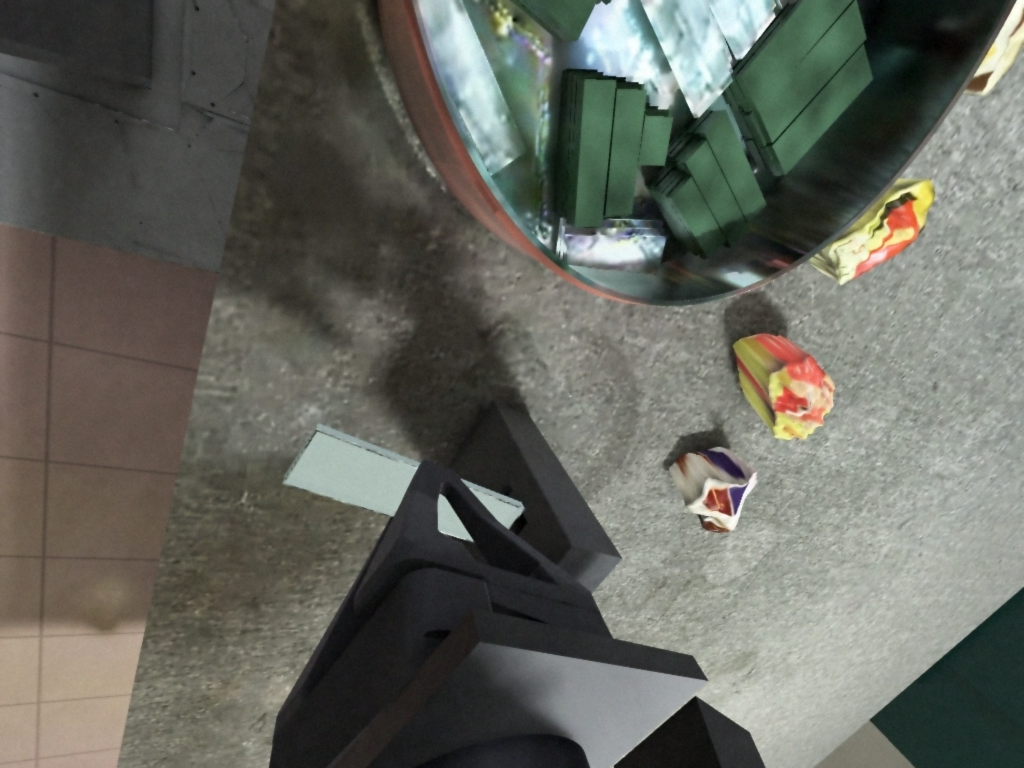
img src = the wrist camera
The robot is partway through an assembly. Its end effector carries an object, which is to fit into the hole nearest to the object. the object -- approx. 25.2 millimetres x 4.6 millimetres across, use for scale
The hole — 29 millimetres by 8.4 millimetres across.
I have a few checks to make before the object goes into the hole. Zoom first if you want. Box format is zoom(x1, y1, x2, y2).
zoom(310, 370, 560, 620)
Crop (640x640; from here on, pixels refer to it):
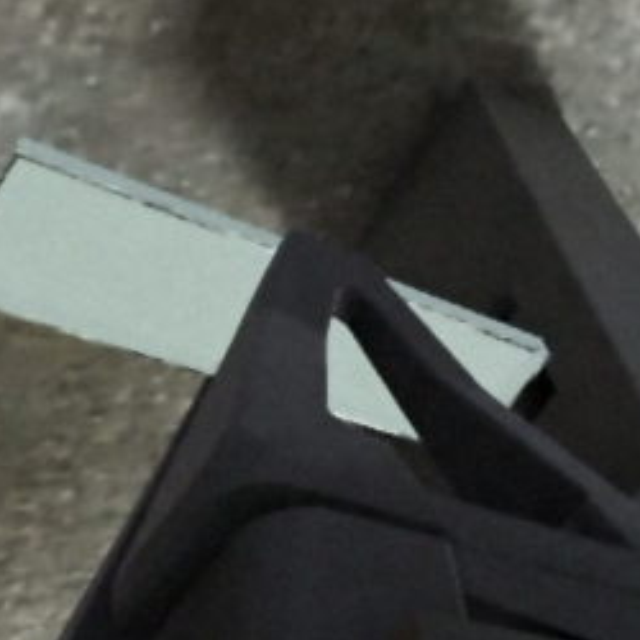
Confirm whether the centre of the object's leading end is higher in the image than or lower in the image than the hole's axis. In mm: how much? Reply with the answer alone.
5.6 mm higher
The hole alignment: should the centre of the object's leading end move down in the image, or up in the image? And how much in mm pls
5.6 mm down
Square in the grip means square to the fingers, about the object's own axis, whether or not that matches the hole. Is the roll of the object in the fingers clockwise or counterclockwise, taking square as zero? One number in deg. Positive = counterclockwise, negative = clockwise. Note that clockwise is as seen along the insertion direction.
2
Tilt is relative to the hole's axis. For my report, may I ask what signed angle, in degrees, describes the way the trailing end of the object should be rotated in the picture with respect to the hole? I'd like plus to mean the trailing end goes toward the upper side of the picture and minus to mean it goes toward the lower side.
-4°
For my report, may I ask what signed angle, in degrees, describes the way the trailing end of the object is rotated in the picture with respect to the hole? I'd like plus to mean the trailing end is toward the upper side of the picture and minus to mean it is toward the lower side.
+4°
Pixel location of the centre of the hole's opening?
[504, 431]
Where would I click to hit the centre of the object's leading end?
[505, 397]
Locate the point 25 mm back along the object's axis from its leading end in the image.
[393, 358]
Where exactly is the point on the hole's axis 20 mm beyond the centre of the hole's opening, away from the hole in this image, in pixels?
[412, 410]
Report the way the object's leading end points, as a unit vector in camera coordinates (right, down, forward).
[0.76, 0.43, 0.49]
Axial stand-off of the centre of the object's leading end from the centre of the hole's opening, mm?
1.6 mm
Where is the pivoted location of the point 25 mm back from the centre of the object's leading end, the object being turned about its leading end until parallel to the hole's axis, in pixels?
[389, 369]
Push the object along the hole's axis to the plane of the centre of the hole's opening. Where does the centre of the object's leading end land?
[512, 399]
